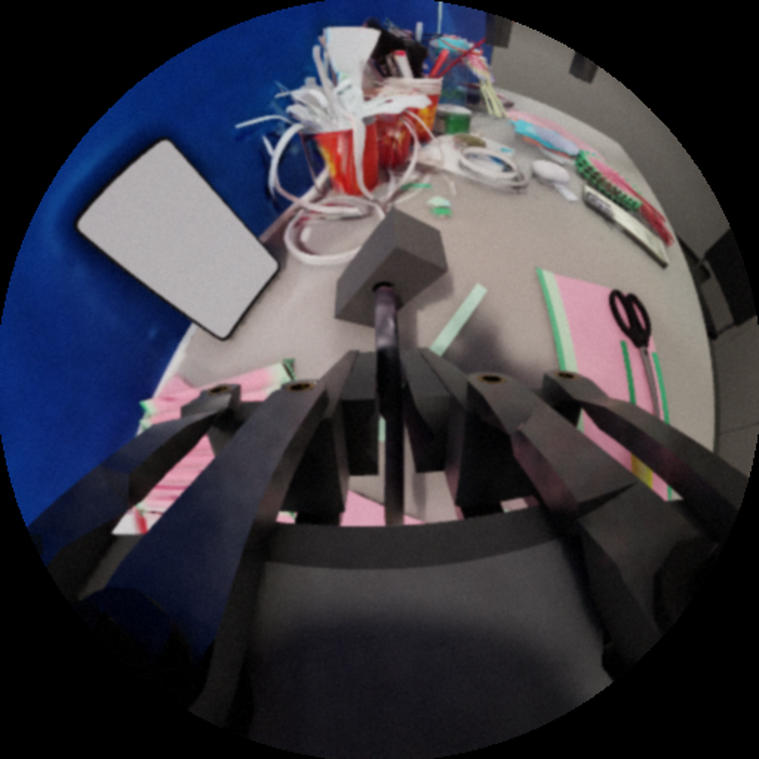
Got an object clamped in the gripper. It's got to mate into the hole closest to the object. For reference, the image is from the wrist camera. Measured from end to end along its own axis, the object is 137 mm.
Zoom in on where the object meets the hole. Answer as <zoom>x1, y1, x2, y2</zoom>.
<zoom>310, 260, 460, 410</zoom>
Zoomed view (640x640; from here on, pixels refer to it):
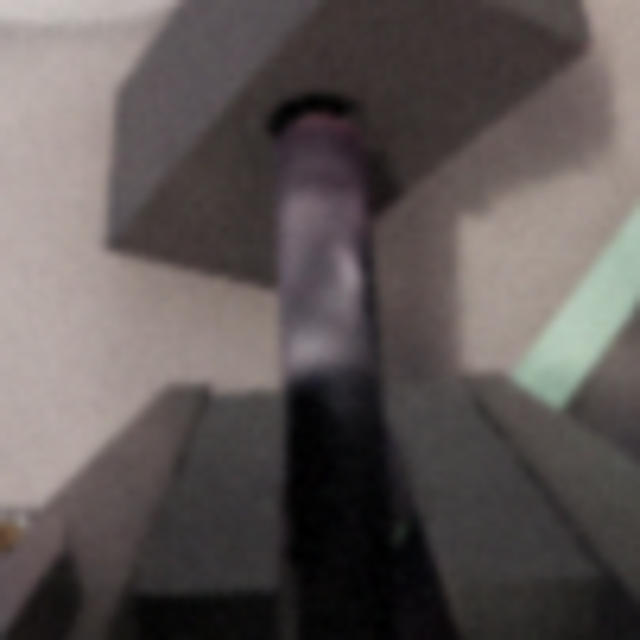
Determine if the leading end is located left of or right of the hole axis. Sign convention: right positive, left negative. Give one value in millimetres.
0.0
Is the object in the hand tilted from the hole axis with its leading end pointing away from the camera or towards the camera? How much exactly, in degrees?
Away, 1°
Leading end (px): (319, 134)
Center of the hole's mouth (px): (319, 125)
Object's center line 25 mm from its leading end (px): (327, 312)
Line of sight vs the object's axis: 53°
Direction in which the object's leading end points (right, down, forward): [-0.03, -0.95, 0.31]
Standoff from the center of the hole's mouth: 1.2 mm
